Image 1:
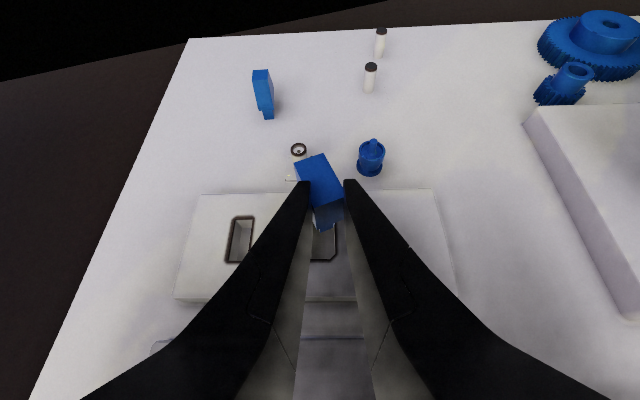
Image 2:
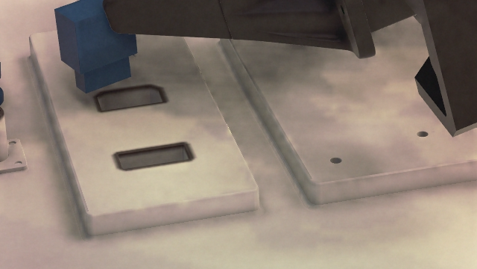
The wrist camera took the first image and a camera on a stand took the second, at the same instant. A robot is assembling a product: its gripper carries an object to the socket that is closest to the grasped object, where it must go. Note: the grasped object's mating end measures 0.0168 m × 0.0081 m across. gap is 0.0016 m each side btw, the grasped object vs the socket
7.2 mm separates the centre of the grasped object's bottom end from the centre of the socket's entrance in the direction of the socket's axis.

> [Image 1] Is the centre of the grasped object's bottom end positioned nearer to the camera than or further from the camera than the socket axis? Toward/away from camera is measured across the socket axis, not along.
further
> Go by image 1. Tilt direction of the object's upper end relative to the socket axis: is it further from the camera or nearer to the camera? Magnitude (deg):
1.6° further
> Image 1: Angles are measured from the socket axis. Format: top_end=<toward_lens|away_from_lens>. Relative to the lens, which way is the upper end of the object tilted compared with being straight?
top_end=away_from_lens
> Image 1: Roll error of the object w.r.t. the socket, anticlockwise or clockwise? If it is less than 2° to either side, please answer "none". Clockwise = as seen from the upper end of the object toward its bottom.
anticlockwise
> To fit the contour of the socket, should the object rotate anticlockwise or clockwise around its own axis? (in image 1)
clockwise
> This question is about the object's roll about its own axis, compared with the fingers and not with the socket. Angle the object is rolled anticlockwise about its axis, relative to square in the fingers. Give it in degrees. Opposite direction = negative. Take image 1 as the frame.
21.5
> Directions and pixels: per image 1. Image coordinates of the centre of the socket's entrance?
(322, 237)
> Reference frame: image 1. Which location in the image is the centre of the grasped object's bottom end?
(321, 213)
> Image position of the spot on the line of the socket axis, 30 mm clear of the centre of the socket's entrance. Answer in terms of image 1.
(318, 205)
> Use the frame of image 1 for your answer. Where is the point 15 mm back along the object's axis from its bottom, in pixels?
(320, 195)
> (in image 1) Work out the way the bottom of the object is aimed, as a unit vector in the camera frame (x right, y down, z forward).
[0.04, 0.51, 0.86]
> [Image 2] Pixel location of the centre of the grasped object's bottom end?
(102, 80)
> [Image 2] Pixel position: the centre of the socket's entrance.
(129, 97)
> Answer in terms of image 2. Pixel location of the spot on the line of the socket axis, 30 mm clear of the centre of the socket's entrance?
(124, 11)
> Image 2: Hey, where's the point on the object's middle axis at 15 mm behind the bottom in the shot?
(97, 37)
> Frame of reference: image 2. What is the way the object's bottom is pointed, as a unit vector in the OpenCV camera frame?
[0.05, 0.86, 0.51]
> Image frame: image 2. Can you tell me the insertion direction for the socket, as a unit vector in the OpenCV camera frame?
[0.02, 0.86, 0.51]
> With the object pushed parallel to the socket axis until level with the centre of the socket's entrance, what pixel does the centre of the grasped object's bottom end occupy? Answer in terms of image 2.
(103, 101)
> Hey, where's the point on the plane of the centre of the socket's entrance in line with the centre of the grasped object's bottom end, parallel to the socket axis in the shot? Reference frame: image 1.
(322, 220)
